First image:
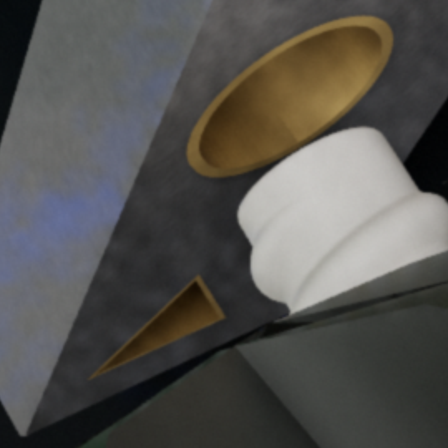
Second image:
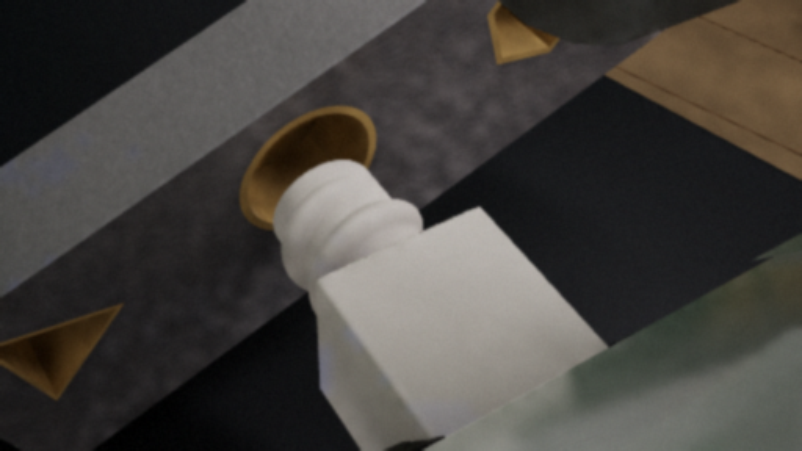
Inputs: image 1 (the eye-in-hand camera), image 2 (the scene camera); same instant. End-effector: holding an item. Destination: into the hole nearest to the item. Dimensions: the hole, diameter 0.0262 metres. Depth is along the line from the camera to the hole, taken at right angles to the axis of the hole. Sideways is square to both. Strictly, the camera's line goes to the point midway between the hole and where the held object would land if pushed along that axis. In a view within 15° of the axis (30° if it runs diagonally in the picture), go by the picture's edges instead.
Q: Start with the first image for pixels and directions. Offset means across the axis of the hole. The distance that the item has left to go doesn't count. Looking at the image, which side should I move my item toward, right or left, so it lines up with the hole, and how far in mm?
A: Right, 3.7 mm
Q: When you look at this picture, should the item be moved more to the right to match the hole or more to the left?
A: right
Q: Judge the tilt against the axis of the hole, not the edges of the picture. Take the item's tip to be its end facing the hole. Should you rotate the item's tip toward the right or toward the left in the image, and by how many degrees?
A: Toward the left, 3°
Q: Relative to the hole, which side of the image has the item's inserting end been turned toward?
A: Right
